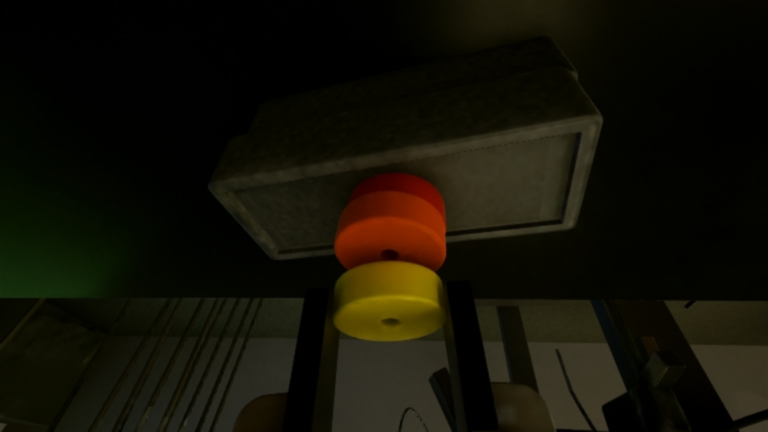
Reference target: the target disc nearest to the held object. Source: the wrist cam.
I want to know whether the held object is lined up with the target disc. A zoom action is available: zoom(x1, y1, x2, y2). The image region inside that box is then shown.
zoom(300, 180, 500, 380)
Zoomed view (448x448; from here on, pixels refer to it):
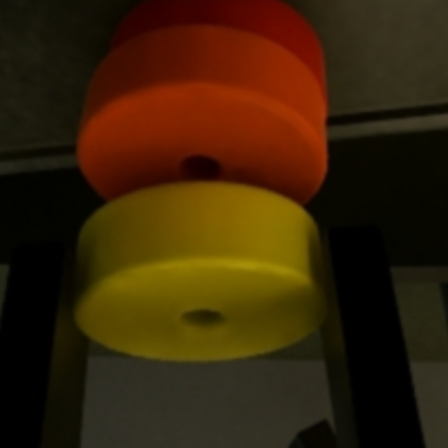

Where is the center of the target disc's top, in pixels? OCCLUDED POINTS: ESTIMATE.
[200, 171]

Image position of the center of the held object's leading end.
[198, 240]

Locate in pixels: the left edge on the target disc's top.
[75, 163]

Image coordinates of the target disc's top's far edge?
[196, 236]

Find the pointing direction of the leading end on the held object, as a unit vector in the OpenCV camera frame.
[-0.02, -0.77, 0.64]

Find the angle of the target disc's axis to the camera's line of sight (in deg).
54.9

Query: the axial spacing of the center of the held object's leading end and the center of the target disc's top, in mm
4.2

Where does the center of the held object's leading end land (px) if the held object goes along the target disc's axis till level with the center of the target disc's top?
[200, 215]

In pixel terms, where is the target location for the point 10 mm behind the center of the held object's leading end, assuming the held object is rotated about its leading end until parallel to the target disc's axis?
[194, 307]

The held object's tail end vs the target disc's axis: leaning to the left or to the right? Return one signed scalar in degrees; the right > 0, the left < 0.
4.8

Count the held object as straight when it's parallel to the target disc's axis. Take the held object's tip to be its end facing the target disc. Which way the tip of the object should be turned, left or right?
It should be turned to the right.

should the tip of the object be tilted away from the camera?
yes

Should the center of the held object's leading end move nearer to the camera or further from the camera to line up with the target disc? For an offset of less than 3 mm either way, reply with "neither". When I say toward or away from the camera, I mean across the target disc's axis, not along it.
Nearer

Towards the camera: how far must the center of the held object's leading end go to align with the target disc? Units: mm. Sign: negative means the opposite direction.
11.1

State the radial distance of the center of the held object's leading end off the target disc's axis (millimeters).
11.1
